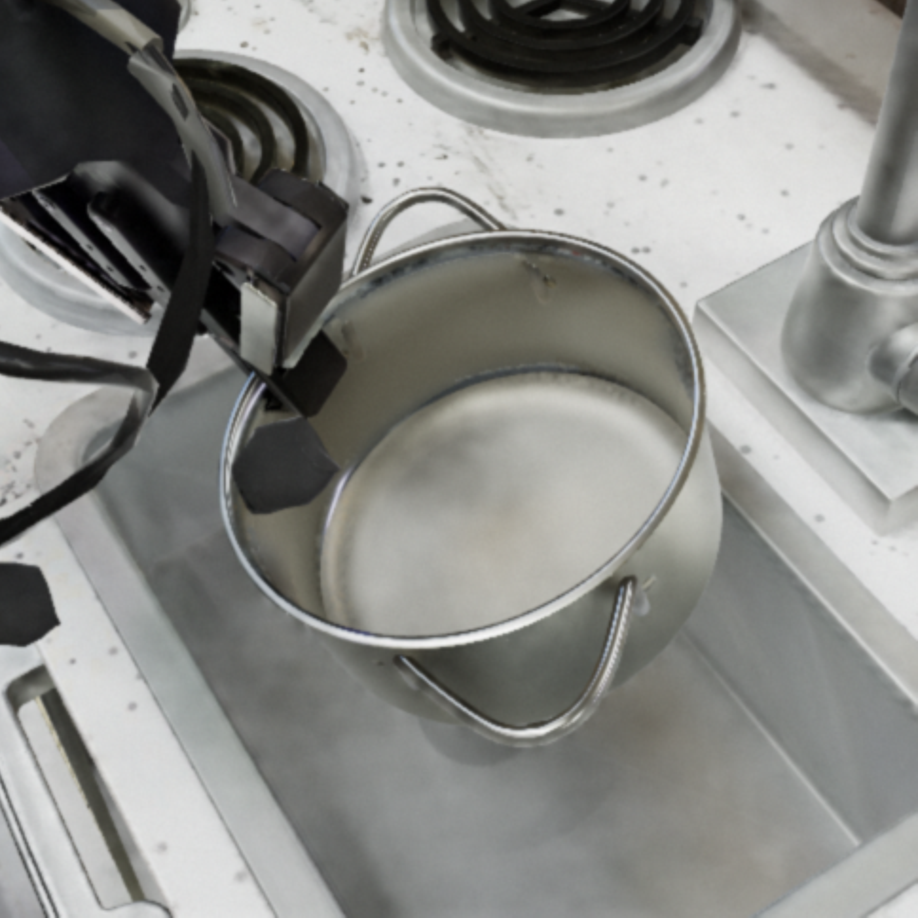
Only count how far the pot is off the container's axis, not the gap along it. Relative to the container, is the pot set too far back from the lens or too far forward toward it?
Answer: Too far back from the lens, 7.1 mm.

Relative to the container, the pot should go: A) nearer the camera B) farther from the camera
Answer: A

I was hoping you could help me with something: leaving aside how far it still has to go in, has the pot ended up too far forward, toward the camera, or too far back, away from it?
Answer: back

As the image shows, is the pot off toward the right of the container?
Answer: Yes

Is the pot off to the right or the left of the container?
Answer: It's off to the right.

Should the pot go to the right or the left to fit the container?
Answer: It should go to the left.

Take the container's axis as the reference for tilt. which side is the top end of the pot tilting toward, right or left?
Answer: left

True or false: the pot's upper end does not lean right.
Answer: true

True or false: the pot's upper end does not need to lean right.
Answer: false
